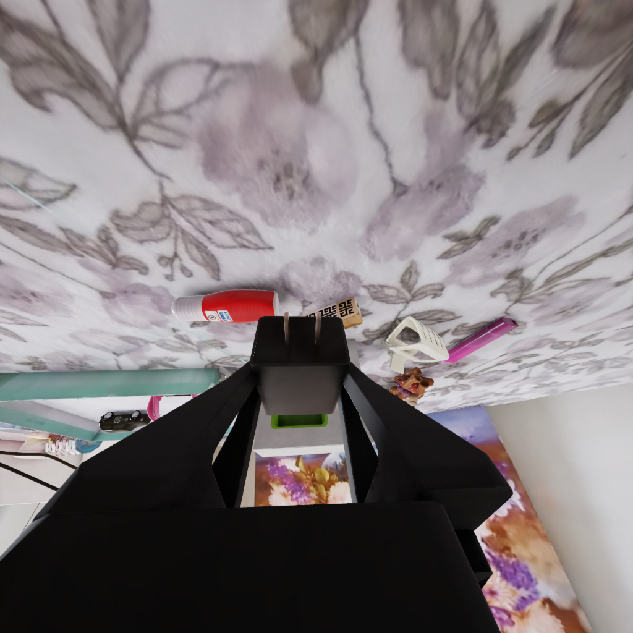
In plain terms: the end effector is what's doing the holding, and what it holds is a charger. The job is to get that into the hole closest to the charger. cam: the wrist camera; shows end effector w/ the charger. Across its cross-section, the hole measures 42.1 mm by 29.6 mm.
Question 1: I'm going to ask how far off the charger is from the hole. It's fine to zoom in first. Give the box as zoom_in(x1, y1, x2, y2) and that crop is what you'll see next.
zoom_in(180, 290, 390, 500)
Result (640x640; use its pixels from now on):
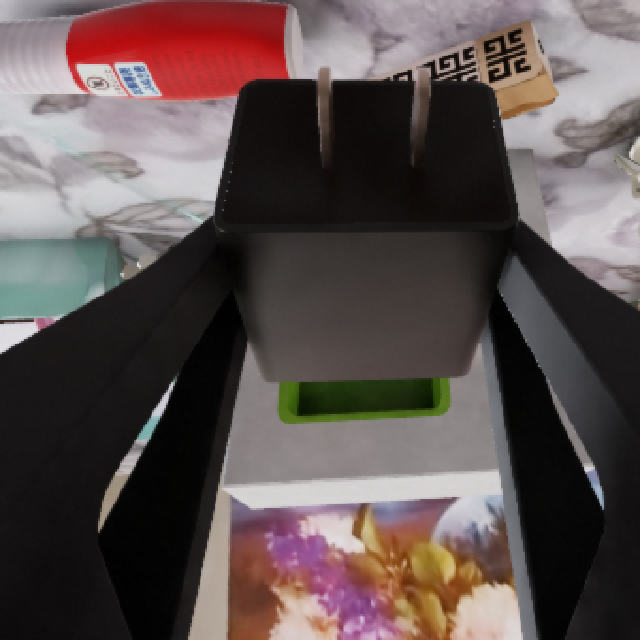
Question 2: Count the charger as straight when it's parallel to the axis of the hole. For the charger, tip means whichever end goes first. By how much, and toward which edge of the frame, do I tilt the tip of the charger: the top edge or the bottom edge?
6° toward the top edge
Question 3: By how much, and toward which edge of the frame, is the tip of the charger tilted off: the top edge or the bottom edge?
6° toward the bottom edge
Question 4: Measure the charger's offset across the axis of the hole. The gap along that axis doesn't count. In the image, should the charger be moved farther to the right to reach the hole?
No
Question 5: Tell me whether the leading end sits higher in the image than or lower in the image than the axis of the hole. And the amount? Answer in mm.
lower, 7.8 mm
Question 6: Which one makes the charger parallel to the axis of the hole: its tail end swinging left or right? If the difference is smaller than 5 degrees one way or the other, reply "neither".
neither
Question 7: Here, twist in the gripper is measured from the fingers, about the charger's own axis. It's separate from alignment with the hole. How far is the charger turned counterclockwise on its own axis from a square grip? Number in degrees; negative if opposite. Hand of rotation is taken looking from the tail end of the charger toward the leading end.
1
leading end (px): (366, 309)
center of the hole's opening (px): (364, 354)
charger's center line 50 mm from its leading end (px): (369, 153)
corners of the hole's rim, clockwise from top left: (293, 305), (434, 300), (442, 408), (285, 416)
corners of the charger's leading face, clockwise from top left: (272, 248), (459, 246), (473, 378), (255, 384)
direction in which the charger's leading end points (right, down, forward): [-0.06, 0.71, 0.70]
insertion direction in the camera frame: [-0.05, 0.63, 0.77]
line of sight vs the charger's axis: 25 degrees
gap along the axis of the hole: 59.2 mm
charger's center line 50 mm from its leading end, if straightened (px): (361, 184)
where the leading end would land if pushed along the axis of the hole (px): (369, 384)
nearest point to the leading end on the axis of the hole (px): (359, 272)
